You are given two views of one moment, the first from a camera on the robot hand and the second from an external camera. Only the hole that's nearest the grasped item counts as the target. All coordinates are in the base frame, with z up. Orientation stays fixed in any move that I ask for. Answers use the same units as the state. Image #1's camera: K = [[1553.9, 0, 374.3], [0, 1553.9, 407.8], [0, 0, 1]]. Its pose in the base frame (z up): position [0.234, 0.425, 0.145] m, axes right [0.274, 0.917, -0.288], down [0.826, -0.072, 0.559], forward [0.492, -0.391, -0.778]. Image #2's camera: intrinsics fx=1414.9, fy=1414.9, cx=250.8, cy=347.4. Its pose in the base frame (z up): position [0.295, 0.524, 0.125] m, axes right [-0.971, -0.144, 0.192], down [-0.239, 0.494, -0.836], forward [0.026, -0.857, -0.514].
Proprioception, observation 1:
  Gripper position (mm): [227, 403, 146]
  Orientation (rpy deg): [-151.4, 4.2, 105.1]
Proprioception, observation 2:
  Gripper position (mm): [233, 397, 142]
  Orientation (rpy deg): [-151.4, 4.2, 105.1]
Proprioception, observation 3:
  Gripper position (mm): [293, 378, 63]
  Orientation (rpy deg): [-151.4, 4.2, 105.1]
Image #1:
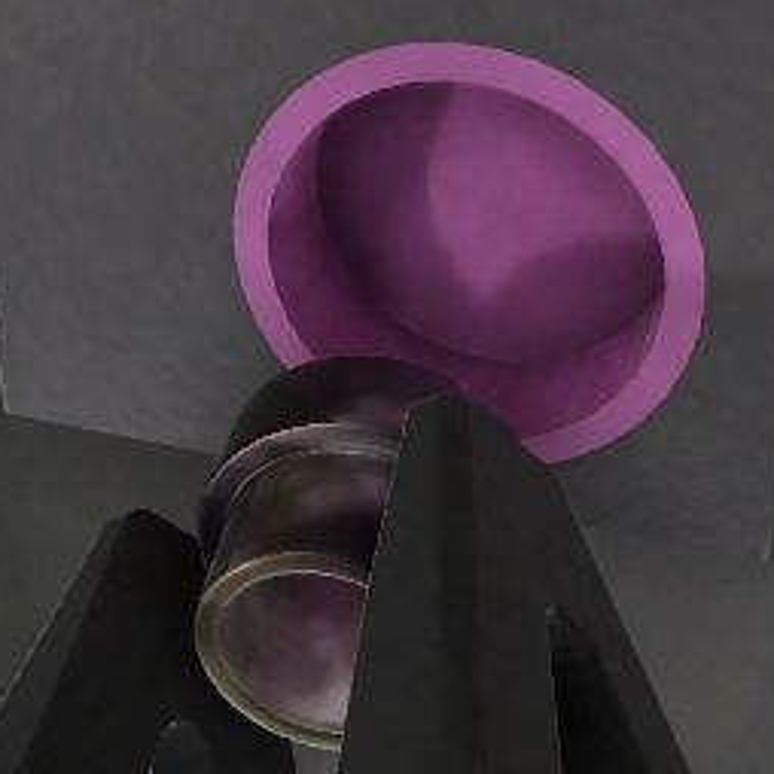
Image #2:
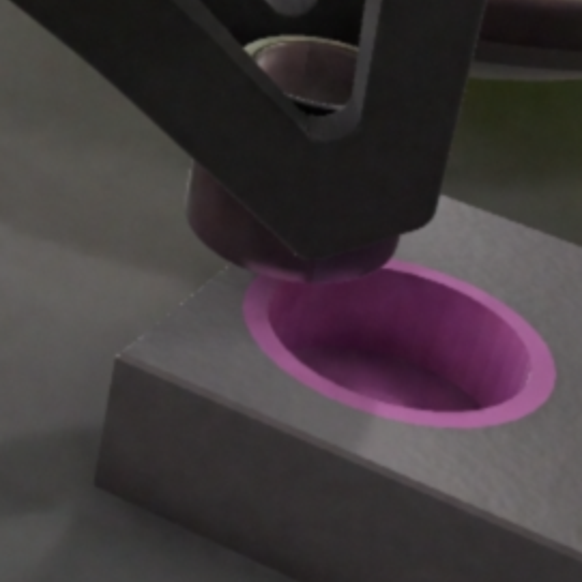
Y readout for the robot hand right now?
378 mm

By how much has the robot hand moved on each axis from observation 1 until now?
[66, -25, -83]

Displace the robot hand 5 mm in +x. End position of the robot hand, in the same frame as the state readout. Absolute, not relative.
[298, 378, 63]

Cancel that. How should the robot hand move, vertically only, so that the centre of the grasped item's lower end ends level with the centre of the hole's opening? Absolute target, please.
[293, 378, 58]

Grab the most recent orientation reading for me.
[-151.4, 4.2, 105.1]
